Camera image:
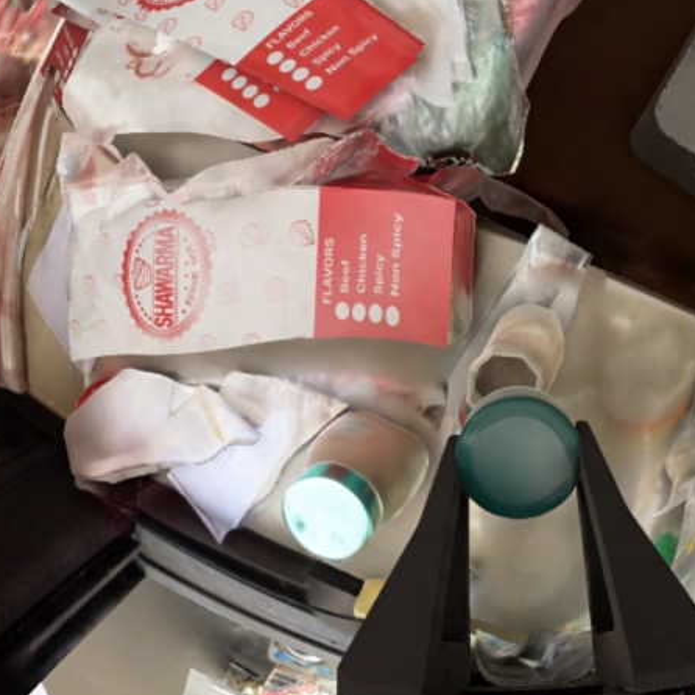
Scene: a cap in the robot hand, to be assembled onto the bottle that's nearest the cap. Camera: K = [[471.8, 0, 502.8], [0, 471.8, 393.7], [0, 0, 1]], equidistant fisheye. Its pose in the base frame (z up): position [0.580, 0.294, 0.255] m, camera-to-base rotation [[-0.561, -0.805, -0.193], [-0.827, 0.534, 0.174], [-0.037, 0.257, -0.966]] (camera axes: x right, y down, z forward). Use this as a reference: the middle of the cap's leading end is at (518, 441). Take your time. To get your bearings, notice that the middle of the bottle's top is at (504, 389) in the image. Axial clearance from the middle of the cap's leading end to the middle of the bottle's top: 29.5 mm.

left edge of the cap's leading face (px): (462, 437)
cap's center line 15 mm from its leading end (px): (518, 454)
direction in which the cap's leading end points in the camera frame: [0.02, -0.16, 0.99]
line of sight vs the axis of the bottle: 14.5°
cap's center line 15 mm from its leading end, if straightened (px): (517, 460)
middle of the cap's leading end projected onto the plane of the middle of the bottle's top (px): (518, 414)
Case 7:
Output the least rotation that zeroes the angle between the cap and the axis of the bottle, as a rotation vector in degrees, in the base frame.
[-4, -4, 0]
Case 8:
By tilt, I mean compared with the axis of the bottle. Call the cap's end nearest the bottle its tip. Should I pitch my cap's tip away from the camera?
No.
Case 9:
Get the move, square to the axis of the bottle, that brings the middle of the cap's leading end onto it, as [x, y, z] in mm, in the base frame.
[10.8, -0.8, 0.0]
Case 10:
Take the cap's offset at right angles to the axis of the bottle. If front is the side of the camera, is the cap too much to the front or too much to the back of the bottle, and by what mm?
Too much to the back, 9.0 mm.
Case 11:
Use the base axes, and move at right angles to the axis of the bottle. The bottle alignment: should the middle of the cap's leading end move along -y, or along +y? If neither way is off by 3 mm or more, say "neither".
neither
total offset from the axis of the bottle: 10.8 mm
